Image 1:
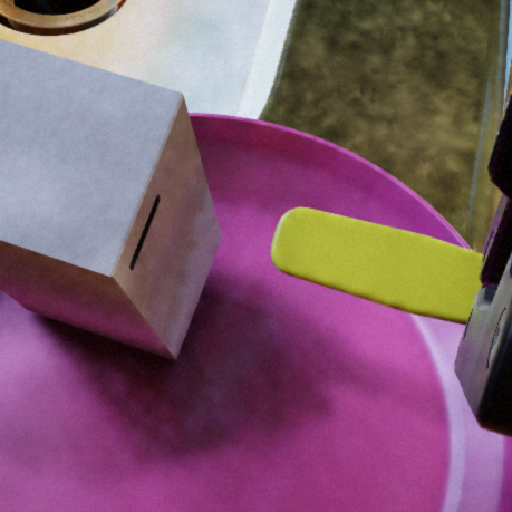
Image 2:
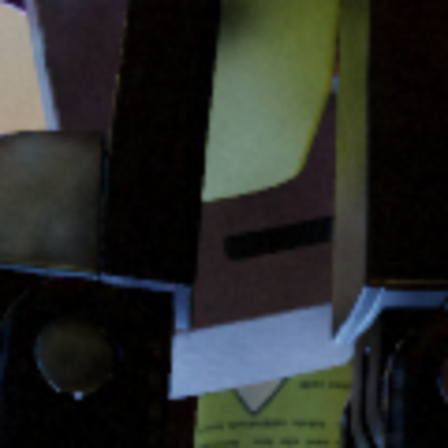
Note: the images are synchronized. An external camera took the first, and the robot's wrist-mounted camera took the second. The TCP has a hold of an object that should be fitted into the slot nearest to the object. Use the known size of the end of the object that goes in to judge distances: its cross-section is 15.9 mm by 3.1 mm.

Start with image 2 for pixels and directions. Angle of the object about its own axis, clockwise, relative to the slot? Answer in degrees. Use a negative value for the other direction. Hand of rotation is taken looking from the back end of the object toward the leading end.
-2
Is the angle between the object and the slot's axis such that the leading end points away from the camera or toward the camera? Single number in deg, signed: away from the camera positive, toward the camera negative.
1
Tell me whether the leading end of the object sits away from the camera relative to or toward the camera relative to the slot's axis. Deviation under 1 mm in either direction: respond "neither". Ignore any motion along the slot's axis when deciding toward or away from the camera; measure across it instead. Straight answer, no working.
Toward
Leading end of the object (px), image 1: (274, 234)
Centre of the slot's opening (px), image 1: (145, 232)
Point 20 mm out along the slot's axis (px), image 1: (237, 262)
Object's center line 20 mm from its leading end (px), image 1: (370, 261)
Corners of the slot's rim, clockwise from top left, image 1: (158, 192), (160, 198), (132, 271), (128, 266)
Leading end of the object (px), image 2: (240, 184)
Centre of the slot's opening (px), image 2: (284, 238)
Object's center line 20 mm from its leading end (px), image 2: (250, 125)
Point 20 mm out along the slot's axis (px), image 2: (301, 190)
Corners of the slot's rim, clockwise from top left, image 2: (220, 236), (339, 214), (346, 238), (227, 262)
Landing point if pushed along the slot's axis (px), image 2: (225, 246)
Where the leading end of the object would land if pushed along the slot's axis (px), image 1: (159, 197)
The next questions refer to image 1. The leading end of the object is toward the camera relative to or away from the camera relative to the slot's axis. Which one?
Away
